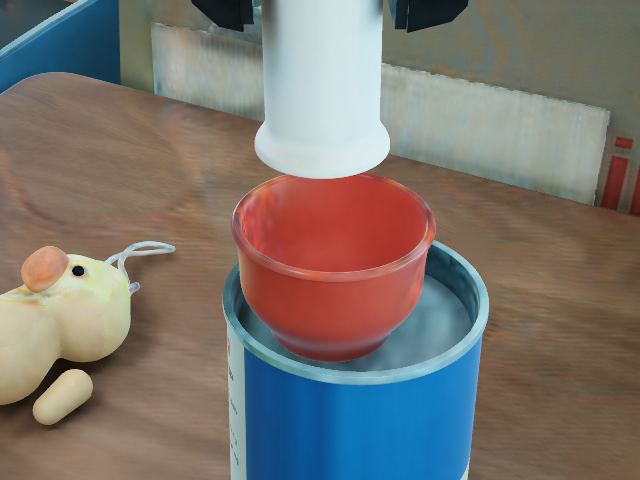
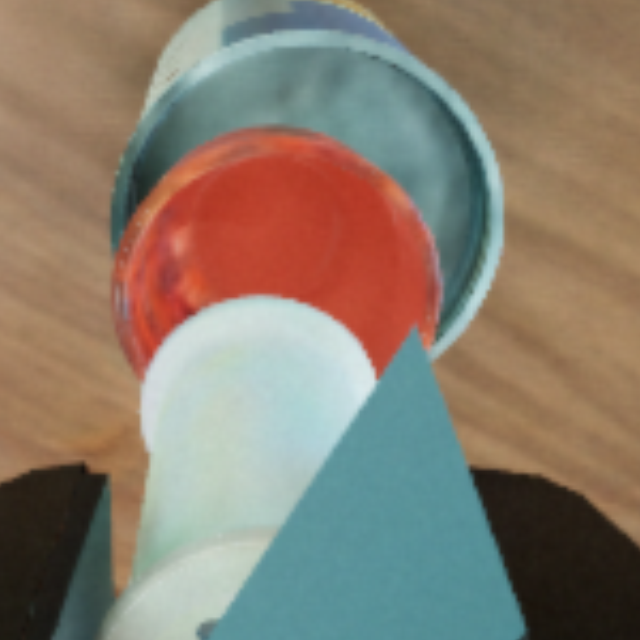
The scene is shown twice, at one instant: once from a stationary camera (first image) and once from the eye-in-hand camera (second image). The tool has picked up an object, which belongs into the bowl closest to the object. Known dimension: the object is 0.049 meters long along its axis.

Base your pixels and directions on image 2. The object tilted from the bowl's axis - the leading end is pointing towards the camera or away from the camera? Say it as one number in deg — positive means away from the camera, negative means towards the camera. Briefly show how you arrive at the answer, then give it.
Leading end at [260, 406]
20 mm back along its center line: [263, 498]
If it were straight, that would be at [266, 500]
The difference has a component of 2.5 px towards the camera
At about 8.44 px/mm, that's 2.5 / 8.44 = 0.3 mm
Its back end leans asin(0.3 / 20) = 1° that way, so its leading end points away from the camera
=> 1

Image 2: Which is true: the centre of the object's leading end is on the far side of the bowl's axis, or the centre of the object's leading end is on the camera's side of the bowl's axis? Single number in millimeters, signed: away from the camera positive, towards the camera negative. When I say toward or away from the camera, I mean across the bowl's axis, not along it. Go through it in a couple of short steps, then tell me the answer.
Image 2: leading end at [260, 406], bowl at [277, 300]
Image 1: leading end at [322, 146], bowl at [333, 218]
Let g be the gap along the axis, d the offset away from image 2's camera, and s the offset to the right in image 2
s ≈ -3.5 mm
In image 2 it looks 12.6 mm out along the axis: 0.39 g + 0.92 d + 0.03 s = 12.6
In image 1 it looks 15.7 mm out along the axis: 0.85 g - 0.52 d + 0.09 s = 15.7
Solving: g = 21.7 mm, d = 4.6 mm
=> 4.6

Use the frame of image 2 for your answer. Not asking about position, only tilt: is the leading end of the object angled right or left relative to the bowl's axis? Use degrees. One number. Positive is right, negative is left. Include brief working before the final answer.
Leading end at [260, 406]
20 mm back along its center line: [263, 498]
If it were straight, that would be at [266, 500]
The difference has a component of 3.2 px left
At about 9.53 px/mm, that's 3.2 / 9.53 = 0.3 mm
Its back end leans asin(0.3 / 20) = 1° that way, so its leading end points right
=> 1
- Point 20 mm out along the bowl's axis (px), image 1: [335, 141]
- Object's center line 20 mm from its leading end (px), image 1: [322, 61]
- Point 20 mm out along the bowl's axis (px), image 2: [285, 364]
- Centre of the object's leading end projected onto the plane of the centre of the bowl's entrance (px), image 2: [255, 332]
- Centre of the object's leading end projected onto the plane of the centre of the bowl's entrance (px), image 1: [320, 230]

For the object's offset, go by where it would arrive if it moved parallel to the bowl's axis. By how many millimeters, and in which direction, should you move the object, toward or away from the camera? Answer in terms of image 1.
5.0 mm away from the camera

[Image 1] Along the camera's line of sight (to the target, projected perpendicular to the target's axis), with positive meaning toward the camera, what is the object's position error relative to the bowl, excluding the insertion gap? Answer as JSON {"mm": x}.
{"mm": 5.0}

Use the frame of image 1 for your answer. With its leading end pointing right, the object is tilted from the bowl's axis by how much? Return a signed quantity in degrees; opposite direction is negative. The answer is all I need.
1
